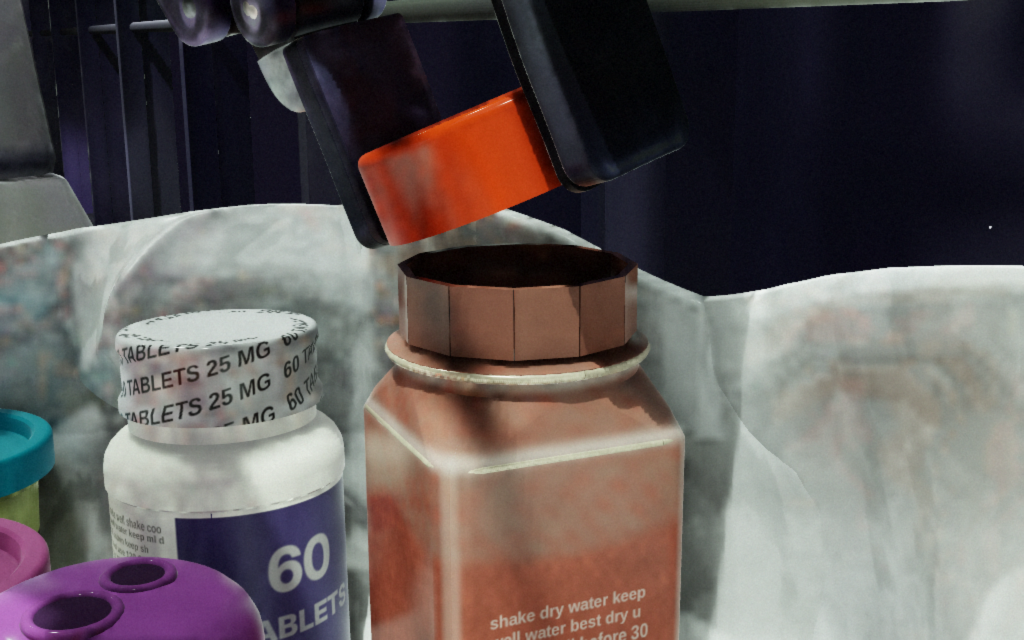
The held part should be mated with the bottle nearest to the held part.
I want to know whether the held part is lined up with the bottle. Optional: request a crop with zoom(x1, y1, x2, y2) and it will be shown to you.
zoom(280, 0, 740, 460)
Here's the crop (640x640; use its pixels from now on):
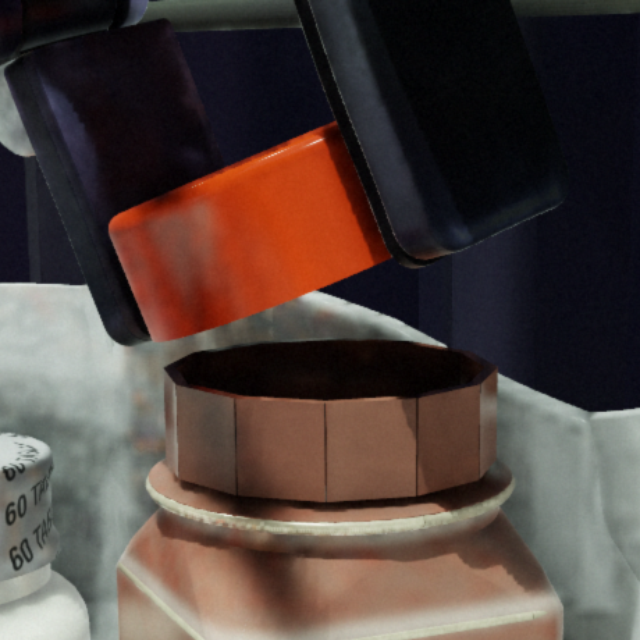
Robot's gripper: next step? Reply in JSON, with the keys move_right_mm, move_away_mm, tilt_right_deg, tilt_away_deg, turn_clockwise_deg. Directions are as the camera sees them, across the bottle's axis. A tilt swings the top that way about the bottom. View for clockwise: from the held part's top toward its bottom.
{"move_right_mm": -0.3, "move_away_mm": -0.4, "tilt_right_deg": 22, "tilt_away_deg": -1, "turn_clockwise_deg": 0}
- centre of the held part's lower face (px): (332, 265)
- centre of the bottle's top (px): (330, 365)
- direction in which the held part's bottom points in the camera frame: [0.39, 0.90, 0.19]
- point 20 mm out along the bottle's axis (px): (329, 188)
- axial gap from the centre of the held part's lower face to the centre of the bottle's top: 11.4 mm
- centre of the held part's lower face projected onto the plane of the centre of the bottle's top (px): (333, 365)
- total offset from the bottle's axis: 0.5 mm
